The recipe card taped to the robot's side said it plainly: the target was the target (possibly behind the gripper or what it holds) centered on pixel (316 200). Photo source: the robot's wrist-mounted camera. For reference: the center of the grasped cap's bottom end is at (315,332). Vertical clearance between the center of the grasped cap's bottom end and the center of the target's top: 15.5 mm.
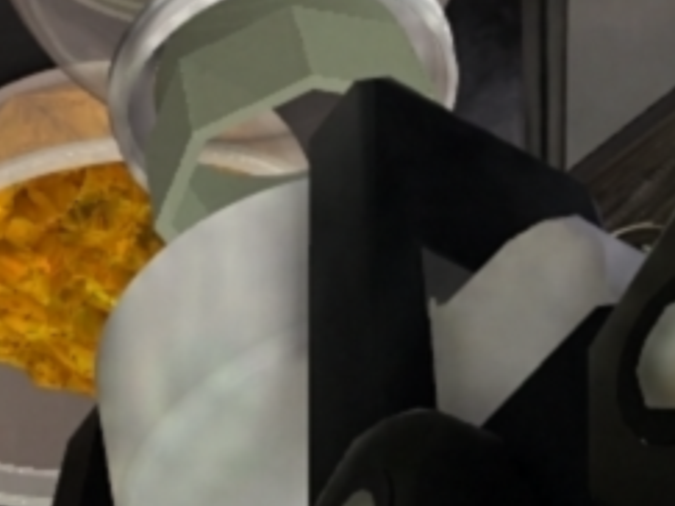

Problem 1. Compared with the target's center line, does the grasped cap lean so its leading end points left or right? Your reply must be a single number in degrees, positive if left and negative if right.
+4
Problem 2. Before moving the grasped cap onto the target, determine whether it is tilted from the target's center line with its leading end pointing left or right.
left
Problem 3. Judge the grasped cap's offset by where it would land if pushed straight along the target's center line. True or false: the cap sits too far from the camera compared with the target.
False
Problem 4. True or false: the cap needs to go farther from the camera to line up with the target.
True
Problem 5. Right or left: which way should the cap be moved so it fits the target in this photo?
right
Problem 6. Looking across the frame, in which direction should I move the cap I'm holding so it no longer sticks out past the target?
To the right.
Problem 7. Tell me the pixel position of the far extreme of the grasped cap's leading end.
(349,453)
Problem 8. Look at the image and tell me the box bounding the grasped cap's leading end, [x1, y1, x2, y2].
[94, 168, 517, 472]
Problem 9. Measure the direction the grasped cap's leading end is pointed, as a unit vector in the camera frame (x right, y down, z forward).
[-0.30, -0.56, 0.77]
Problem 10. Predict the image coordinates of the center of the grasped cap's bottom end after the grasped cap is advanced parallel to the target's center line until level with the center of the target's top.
(282,195)
